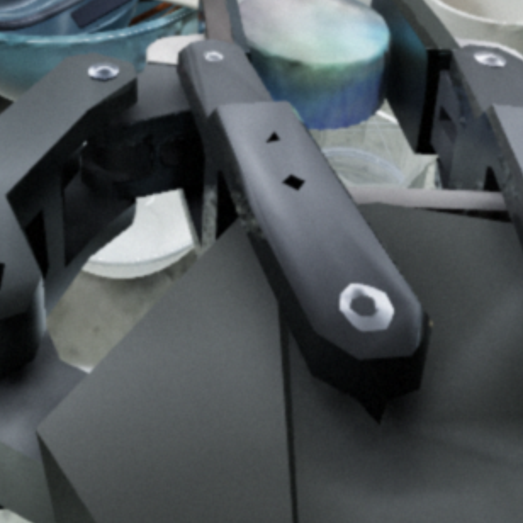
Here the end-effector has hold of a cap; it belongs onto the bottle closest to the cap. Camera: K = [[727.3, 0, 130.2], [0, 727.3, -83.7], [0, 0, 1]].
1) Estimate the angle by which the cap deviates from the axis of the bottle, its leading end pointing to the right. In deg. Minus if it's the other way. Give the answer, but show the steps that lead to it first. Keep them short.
Leading end at x=304, y=81
10 mm back along its center line: x=309, y=42
If it were straight, that would be at x=309, y=43
The difference has a component of 0.5 px to the left
At about 4.83 px/mm, that's 0.5 / 4.83 = 0.1 mm
Its top leans asin(0.1 / 10) = 1° that way, so its leading end points to the right
Final answer: 1
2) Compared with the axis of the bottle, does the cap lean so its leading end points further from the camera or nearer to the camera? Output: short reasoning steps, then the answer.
If it were straight, the cap would be seen about 53° from end-on
It's seen about 56° from end-on
Its top leans 56 - 53 = 3° further from the camera, so its leading end points nearer to the camera
Final answer: nearer
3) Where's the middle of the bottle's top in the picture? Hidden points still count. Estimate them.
x=362, y=144
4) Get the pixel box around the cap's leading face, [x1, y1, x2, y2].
[227, 39, 385, 131]
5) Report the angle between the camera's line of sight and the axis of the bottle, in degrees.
49
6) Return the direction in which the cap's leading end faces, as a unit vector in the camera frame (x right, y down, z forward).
[0.00, 0.92, 0.38]
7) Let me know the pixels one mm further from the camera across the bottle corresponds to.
3.0
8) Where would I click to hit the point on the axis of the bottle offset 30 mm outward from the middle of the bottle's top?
x=381, y=35
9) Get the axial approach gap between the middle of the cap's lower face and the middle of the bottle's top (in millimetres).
17.1
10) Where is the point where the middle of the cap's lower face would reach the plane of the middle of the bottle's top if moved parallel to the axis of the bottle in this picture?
x=297, y=140
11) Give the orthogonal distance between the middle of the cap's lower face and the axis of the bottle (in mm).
14.7
